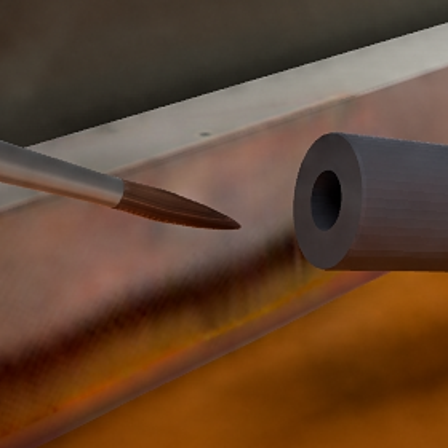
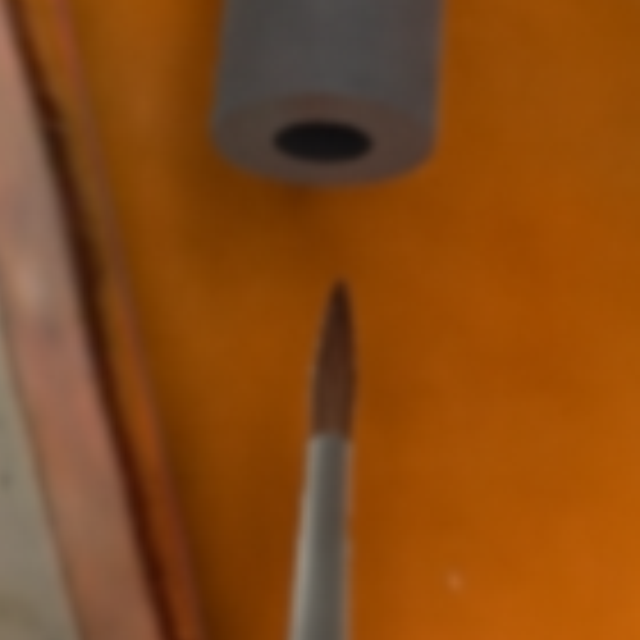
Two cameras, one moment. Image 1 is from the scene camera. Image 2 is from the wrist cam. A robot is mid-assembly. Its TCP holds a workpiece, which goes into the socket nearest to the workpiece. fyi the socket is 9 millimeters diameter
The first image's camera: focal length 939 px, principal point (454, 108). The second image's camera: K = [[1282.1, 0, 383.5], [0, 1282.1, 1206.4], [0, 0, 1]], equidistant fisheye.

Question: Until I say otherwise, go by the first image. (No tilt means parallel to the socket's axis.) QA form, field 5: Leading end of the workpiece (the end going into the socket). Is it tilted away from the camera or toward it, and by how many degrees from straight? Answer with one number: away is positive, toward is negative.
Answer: 7°
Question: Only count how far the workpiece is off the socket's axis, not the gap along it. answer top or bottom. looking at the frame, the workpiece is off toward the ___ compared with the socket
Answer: bottom
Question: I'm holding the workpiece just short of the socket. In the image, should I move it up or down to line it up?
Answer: up
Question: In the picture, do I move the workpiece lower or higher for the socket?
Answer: Move it higher in the picture.
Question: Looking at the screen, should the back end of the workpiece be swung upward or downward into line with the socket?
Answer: downward
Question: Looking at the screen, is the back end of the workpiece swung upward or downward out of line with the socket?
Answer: upward
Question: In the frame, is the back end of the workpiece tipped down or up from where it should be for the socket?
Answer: up
